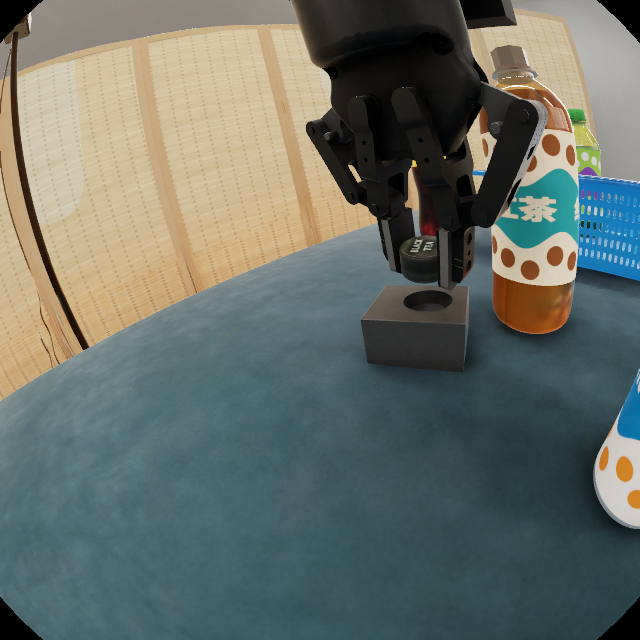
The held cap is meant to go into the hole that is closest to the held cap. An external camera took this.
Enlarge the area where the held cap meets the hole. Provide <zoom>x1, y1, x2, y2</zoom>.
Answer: <zoom>360, 240, 480, 360</zoom>
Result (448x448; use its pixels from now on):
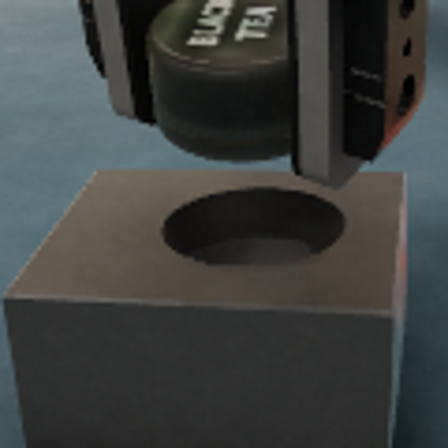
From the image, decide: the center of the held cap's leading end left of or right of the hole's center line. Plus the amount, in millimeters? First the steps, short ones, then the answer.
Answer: Leading end at (246, 110), hole at (253, 224)
Gap along the axis ≈ 19.5 mm
Pushed straight in, it lands at (254, 219)
Its miss has a component of 1.3 px right
Scale that way ≈ 5.83 px/mm
Offset = 1.3 / 5.83 = 0.2 mm
Answer: Right, 0.2 mm
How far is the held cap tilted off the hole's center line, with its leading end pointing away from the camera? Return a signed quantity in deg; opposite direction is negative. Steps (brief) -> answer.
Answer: Leading end at (246, 110)
10 mm back along its center line: (241, 56)
If it were straight, that would be at (241, 50)
The difference has a component of 4.2 px towards the camera
At about 1.71 px/mm, that's 4.2 / 1.71 = 2.5 mm
Its back end leans asin(2.5 / 10) = 14° that way, so its leading end points away from the camera
Answer: 14
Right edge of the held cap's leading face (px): (336, 104)
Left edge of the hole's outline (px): (161, 229)
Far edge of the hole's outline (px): (251, 188)
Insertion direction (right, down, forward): [0.21, 0.88, 0.43]
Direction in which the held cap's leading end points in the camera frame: [0.28, 0.74, 0.61]
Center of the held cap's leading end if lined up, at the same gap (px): (245, 113)
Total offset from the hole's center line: 1.8 mm
